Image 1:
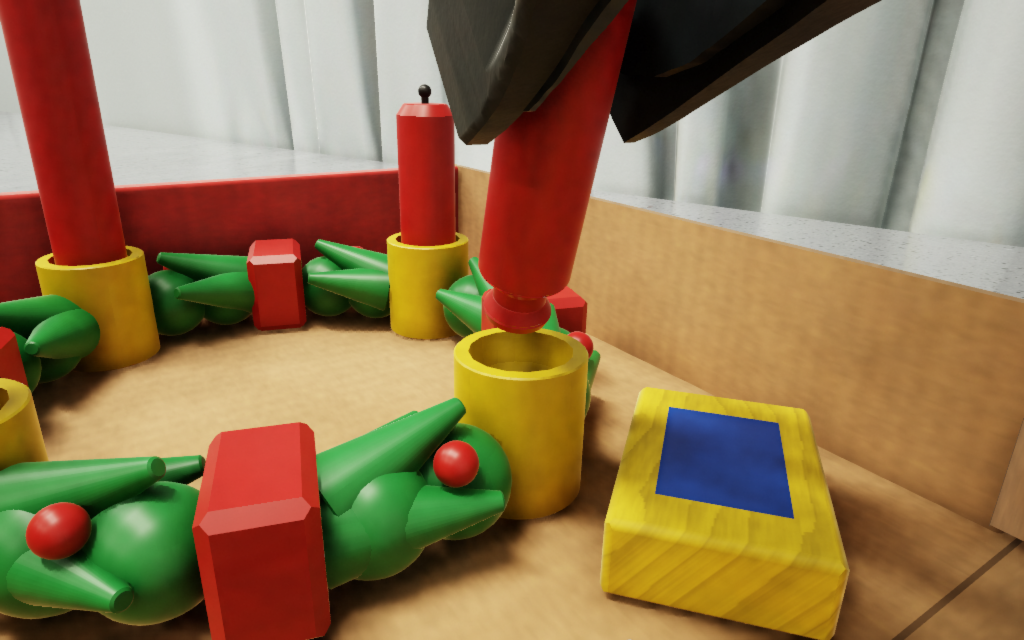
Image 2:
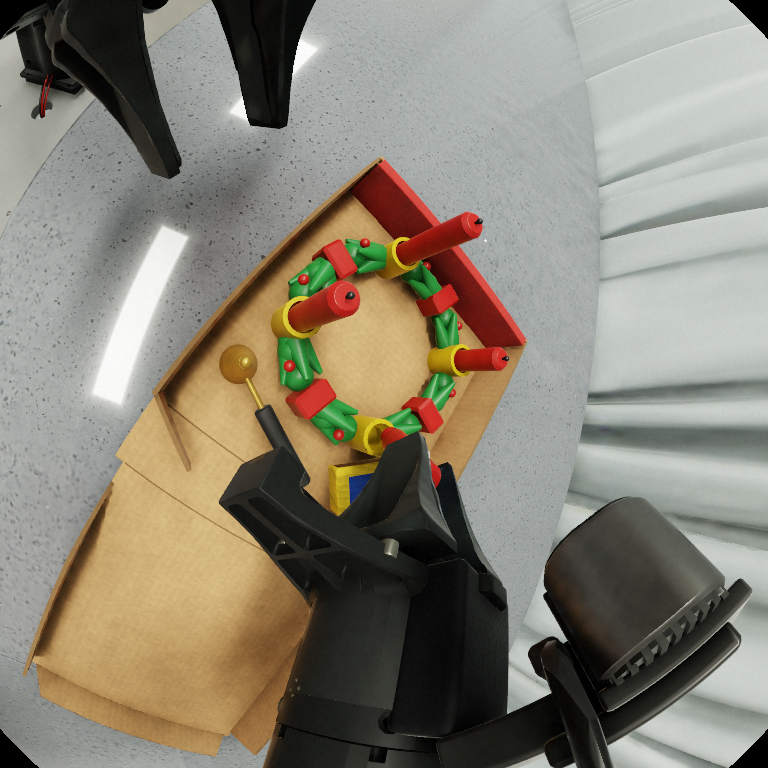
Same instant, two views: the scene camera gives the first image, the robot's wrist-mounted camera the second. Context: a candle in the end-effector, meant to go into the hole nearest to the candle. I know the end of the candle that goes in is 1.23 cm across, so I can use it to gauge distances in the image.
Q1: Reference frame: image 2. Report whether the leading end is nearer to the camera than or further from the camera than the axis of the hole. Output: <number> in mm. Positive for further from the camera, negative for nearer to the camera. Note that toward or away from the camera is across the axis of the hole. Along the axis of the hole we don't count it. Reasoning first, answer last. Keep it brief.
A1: Image 2: leading end at [389, 435], hole at [380, 438]
Image 1: leading end at [516, 314], hole at [521, 349]
Let g be the gap along the axis, d the offset away from image 2's camera, and s the offset downward in image 2
s ≈ -3.0 mm
In image 2 it looks 5.0 mm out along the axis: 0.55 g + 0.84 d + 0.01 s = 5.0
In image 1 it looks 6.3 mm out along the axis: 0.92 g + 0.32 d - 0.21 s = 6.3
Solving: g = 5.3 mm, d = 2.5 mm
Final answer: 2.5
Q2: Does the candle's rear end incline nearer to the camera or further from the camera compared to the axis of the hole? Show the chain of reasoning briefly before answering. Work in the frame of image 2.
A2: Leading end at [389, 435]
10 mm back along its center line: [394, 441]
If it were straight, that would be at [398, 437]
The difference has a component of 2.6 px nearer to the camera
At about 1.37 px/mm, that's 2.6 / 1.37 = 1.9 mm
Its rear end leans asin(1.9 / 10) = 11° that way, so its leading end points further from the camera
Final answer: nearer
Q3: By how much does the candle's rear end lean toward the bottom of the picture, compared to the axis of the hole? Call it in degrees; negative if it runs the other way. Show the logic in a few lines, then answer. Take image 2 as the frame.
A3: Leading end at [389, 435]
10 mm back along its center line: [394, 441]
If it were straight, that would be at [398, 437]
The difference has a component of 4.7 px toward the bottom of the picture
At about 1.68 px/mm, that's 4.7 / 1.68 = 2.8 mm
Its rear end leans asin(2.8 / 10) = 16° that way, so its leading end points toward the top of the picture
Final answer: 16
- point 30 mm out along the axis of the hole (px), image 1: [525, 179]
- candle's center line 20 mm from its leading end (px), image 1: [533, 219]
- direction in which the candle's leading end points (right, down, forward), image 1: [-0.14, 0.77, 0.62]
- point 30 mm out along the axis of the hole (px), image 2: [409, 445]
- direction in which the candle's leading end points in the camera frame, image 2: [-0.28, -0.23, 0.93]
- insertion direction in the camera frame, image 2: [-0.54, -0.01, 0.84]
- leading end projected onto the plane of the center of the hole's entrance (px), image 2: [384, 434]
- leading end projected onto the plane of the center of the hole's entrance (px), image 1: [515, 341]
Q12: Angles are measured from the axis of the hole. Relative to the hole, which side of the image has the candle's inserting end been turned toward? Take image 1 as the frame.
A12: Left
